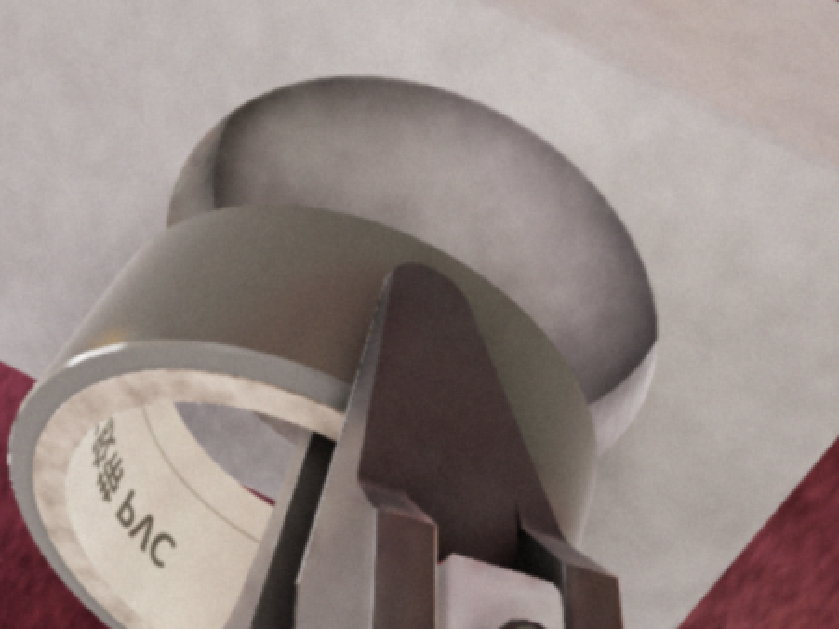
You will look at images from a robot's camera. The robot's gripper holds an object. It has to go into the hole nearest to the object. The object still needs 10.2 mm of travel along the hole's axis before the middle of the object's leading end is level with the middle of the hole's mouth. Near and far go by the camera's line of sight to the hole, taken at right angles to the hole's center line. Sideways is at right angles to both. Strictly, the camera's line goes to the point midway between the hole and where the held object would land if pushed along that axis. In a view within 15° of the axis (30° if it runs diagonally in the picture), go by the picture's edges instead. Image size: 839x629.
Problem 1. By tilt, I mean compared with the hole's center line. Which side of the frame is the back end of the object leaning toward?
Right
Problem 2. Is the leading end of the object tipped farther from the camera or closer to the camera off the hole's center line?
closer
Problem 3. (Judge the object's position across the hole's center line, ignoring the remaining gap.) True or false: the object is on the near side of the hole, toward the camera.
False
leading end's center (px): [343, 411]
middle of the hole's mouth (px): [400, 307]
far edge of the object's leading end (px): [272, 542]
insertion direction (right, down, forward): [0.30, -0.53, 0.79]
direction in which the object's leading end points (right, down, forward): [0.29, -0.59, 0.75]
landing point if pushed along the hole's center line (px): [373, 354]
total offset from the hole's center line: 8 mm
